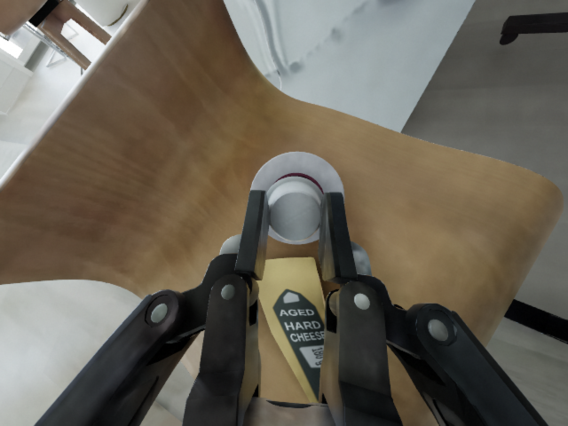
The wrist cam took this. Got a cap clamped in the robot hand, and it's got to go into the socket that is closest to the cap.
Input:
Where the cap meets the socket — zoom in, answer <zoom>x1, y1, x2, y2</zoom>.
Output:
<zoom>230, 150, 340, 260</zoom>
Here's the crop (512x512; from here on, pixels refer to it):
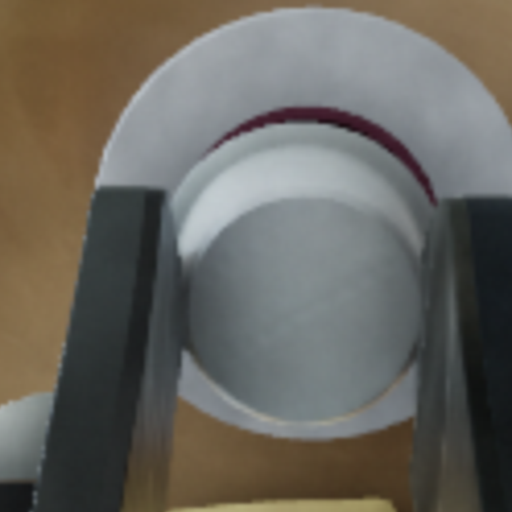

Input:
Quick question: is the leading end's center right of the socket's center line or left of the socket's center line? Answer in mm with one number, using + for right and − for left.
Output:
-0.3

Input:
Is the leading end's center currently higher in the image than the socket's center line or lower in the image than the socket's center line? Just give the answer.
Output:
higher
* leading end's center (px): (299, 269)
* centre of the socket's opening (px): (306, 242)
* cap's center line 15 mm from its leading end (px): (302, 296)
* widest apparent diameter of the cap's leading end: 287 px
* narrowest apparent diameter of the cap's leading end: 280 px
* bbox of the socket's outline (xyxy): [187, 118, 429, 355]
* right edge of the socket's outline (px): (430, 245)
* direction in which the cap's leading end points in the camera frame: [0.03, -0.24, 0.97]
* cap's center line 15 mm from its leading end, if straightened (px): (294, 303)
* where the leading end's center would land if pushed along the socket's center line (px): (305, 232)
